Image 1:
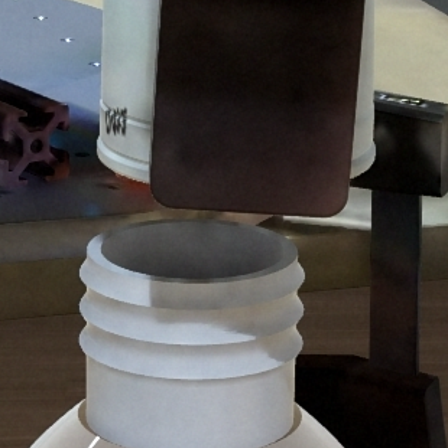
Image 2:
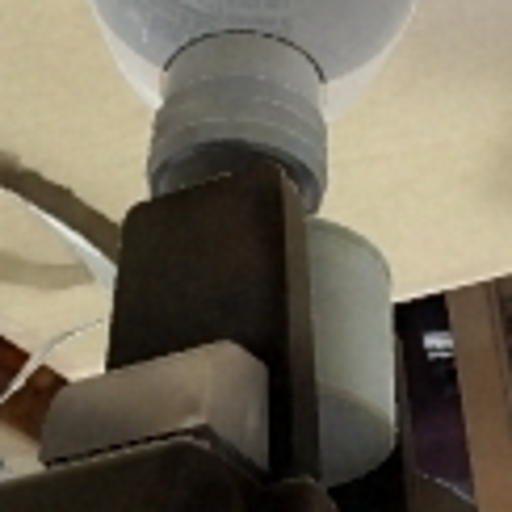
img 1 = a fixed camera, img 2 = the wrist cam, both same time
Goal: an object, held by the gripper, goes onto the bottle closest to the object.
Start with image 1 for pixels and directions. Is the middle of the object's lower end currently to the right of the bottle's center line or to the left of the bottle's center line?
Right

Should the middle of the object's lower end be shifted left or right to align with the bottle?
Left

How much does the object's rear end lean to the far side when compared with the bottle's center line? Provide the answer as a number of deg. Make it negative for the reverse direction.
0

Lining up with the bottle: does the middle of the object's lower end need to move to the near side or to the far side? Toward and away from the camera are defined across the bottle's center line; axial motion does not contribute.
Far side

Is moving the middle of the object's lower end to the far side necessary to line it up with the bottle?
Yes
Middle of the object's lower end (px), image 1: [235, 155]
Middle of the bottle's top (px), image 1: [192, 249]
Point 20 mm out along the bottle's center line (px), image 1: [195, 87]
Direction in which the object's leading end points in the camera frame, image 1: [-0.01, 0.96, 0.27]
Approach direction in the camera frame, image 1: [-0.01, 0.96, 0.28]
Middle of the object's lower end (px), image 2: [274, 280]
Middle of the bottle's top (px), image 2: [235, 196]
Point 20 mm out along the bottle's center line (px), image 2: [226, 318]
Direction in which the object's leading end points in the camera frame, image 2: [0.00, -0.73, 0.68]
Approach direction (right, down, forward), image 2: [0.00, -0.74, 0.68]
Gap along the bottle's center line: 0.0129 m
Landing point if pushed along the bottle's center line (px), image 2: [277, 204]
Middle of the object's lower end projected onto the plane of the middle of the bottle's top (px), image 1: [233, 260]
